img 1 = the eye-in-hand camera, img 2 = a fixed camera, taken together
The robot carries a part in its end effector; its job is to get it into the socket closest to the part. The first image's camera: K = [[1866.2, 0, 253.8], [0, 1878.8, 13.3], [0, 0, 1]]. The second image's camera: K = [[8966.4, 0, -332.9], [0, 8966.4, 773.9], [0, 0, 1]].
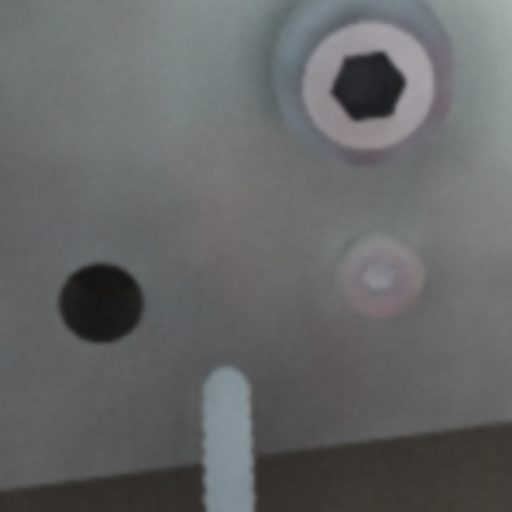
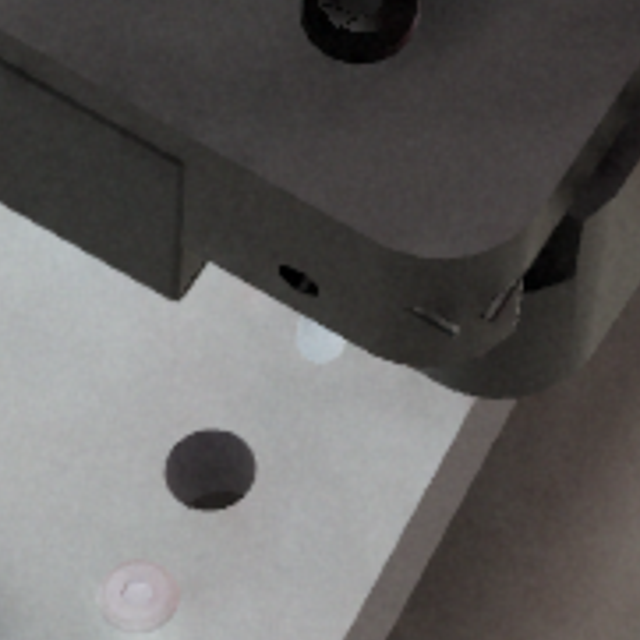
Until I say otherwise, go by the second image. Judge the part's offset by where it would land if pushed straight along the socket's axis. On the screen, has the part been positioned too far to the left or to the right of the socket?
It has been positioned too far to the right.
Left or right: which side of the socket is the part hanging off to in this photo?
right
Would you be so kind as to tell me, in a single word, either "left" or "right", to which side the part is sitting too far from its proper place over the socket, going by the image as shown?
right
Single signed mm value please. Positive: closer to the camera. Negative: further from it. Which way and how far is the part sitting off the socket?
-4
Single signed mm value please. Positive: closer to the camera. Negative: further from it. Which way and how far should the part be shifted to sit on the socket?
4
